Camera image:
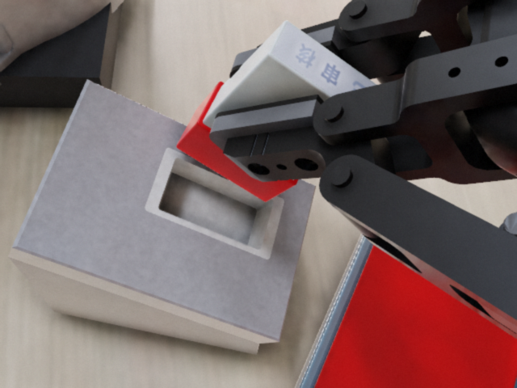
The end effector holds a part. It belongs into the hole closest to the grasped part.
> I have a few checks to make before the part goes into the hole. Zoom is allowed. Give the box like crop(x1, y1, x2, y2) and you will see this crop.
crop(160, 30, 480, 350)
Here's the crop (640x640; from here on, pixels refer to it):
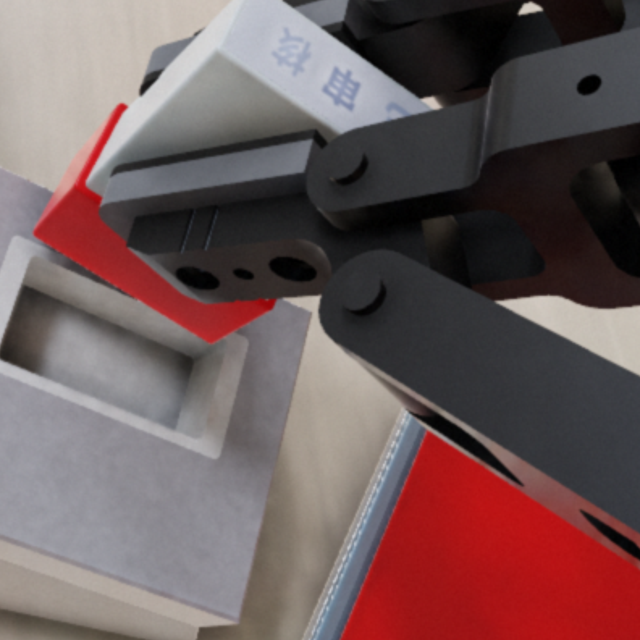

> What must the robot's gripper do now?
Twist the part 9° anticlockwise, as seen from its back end. Shift the part 0.29 cm to the left and 1.73 cm toward the bottom of the picture. Then guide it straight in.

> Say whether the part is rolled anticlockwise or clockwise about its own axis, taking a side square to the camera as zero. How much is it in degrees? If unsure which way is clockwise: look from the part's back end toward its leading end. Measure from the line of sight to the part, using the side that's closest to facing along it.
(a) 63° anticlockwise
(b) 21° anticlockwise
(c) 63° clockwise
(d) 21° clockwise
b
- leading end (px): [143, 251]
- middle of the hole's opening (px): [117, 348]
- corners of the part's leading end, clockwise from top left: [74, 154], [248, 265], [212, 346], [30, 235]
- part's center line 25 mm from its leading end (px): [205, 199]
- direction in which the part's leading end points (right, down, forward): [-0.43, 0.27, 0.86]

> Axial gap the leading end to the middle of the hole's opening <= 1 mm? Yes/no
no
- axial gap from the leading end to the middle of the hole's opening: 0.42 cm
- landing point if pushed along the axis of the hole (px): [134, 258]
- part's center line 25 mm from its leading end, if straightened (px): [206, 201]
